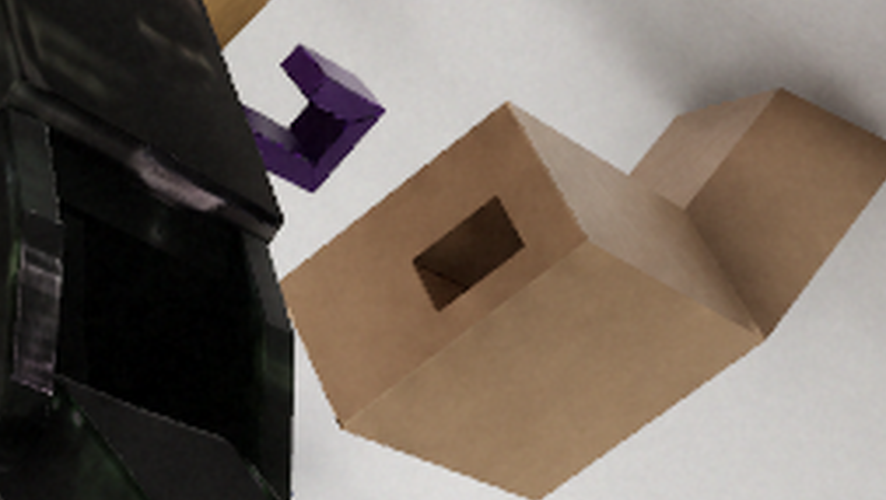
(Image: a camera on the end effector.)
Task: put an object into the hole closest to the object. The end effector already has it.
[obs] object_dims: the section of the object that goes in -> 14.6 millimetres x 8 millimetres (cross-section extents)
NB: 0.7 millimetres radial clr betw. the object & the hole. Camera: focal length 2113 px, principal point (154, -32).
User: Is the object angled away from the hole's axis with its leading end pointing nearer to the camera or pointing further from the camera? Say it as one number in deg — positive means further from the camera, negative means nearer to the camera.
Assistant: -4
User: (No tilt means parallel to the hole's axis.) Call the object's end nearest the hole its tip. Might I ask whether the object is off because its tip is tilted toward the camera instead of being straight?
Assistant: Yes
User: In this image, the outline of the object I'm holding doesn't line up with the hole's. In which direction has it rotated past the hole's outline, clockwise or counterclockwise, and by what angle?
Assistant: Counterclockwise, 11°.
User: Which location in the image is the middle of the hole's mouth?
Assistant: (467, 253)
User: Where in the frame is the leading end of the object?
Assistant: (336, 135)
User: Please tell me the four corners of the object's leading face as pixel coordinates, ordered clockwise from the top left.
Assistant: (358, 75), (388, 111), (314, 196), (286, 159)
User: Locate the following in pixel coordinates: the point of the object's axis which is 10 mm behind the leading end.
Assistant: (287, 108)
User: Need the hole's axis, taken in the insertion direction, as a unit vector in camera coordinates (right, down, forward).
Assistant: [0.63, 0.36, 0.69]
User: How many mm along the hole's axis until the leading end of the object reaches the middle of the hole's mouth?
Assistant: 34.9 mm
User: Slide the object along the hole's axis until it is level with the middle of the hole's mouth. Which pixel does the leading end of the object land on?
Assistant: (478, 212)
